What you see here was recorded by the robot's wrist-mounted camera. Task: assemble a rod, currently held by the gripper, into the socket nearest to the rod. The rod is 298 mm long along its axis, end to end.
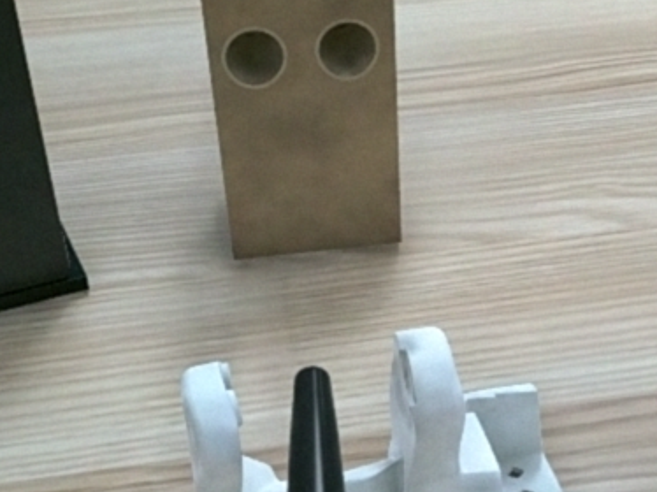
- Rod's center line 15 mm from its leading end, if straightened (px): (320, 424)
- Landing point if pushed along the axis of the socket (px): (262, 57)
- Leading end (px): (312, 373)
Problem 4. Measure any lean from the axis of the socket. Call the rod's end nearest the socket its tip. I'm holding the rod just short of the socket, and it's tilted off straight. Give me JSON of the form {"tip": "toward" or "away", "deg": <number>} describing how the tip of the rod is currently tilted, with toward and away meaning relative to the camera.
{"tip": "toward", "deg": 6}
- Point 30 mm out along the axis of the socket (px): (262, 112)
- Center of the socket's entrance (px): (254, 58)
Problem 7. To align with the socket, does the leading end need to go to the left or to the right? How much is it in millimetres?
2 mm left
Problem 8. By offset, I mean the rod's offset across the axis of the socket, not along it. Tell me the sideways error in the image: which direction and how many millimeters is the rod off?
Right, 2 mm
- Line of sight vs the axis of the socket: 26°
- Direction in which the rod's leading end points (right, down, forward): [-0.08, -0.72, 0.69]
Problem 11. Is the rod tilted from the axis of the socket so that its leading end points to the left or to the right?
Right
